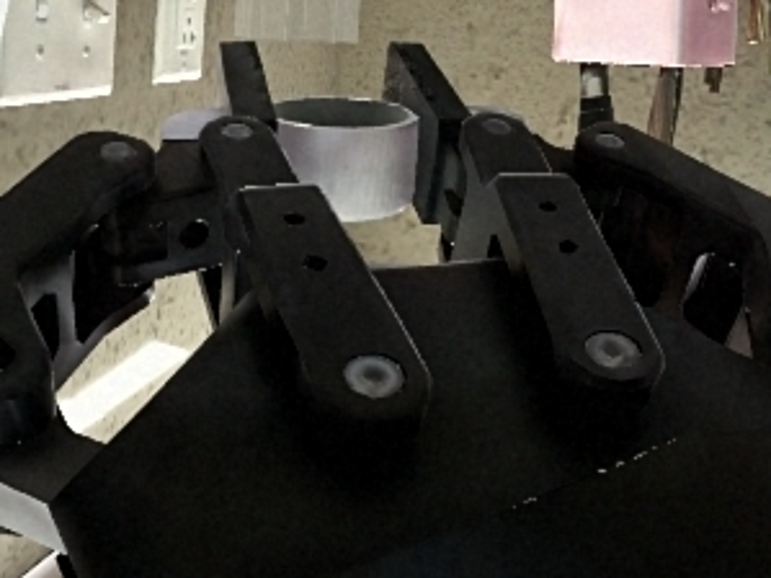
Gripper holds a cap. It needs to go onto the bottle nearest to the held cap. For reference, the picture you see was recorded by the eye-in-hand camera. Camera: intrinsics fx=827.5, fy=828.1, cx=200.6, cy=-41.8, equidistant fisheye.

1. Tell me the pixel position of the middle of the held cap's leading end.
[338, 111]
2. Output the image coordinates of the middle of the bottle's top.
[295, 39]
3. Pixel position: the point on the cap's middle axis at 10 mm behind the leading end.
[335, 163]
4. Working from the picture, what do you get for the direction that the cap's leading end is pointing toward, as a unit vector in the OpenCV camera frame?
[0.03, -1.00, -0.02]
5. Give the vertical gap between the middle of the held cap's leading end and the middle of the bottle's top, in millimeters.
13
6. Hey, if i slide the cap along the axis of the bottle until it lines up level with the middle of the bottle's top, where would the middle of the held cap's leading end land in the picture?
[342, 43]
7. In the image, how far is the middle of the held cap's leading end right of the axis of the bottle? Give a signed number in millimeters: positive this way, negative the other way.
9
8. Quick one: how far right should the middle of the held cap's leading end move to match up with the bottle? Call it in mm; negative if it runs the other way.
-9
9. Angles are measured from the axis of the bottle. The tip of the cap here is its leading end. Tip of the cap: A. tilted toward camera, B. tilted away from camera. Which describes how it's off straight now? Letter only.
A
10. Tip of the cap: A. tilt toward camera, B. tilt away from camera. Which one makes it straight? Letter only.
B
